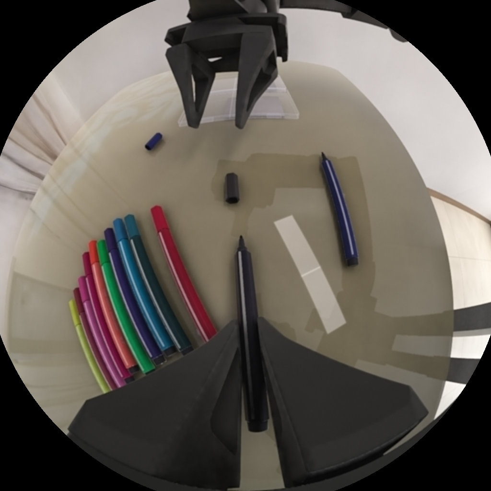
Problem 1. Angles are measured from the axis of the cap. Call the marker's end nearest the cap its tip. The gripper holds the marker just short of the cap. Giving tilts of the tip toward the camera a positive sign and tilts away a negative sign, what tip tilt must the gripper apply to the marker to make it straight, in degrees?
+20°

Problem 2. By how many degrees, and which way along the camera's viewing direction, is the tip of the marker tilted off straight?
20° away from the camera

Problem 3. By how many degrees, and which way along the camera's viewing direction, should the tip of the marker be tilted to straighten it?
20° toward the camera

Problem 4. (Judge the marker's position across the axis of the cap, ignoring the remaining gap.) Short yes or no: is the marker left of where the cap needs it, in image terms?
No

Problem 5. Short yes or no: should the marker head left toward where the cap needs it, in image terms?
Yes
